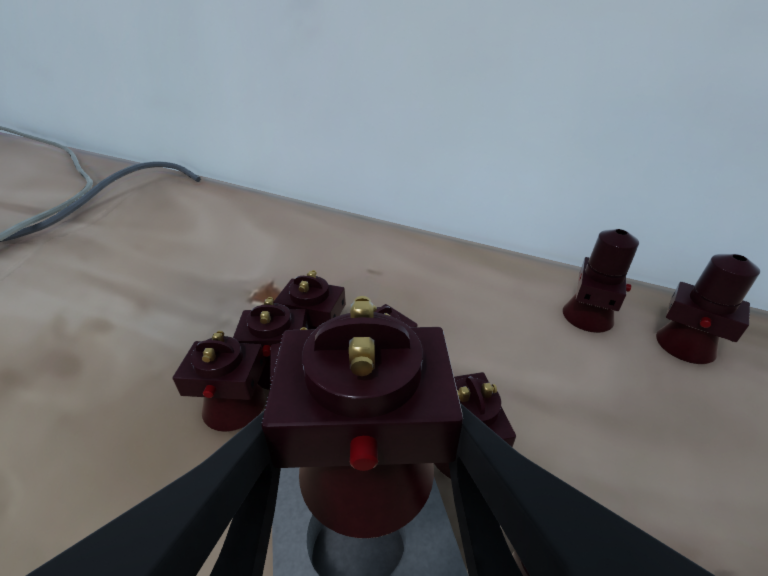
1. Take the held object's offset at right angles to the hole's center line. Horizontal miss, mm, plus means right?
5.6 mm
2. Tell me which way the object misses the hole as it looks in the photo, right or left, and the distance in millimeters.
Right, 5.6 millimeters
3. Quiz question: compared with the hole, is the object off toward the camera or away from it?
Toward it
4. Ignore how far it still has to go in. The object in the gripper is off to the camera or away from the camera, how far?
To the camera, 10.4 mm.
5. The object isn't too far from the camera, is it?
No, it isn't.
